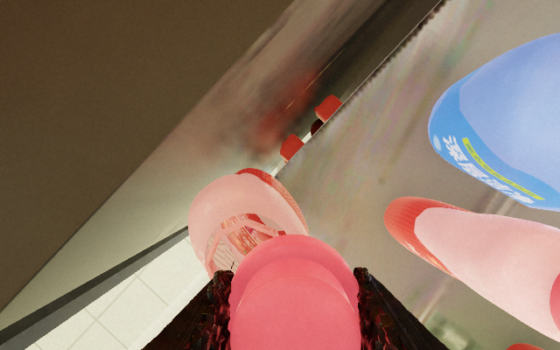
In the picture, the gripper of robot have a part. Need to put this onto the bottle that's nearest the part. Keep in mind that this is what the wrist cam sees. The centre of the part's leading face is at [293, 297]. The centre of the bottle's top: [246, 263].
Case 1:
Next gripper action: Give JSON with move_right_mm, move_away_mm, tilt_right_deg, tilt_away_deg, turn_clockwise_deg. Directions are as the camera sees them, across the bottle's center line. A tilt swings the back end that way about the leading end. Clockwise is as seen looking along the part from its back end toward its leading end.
{"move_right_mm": -16.6, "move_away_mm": -0.2, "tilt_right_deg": 1, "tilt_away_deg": 1, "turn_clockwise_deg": 0}

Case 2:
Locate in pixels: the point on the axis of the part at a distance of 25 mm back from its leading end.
[295, 337]

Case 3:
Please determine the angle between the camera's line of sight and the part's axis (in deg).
19°

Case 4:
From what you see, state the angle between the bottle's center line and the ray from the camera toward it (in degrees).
16°

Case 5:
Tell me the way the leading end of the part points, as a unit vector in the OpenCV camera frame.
[0.03, 0.01, 1.00]

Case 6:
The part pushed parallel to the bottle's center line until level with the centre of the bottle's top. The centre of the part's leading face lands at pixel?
[291, 271]
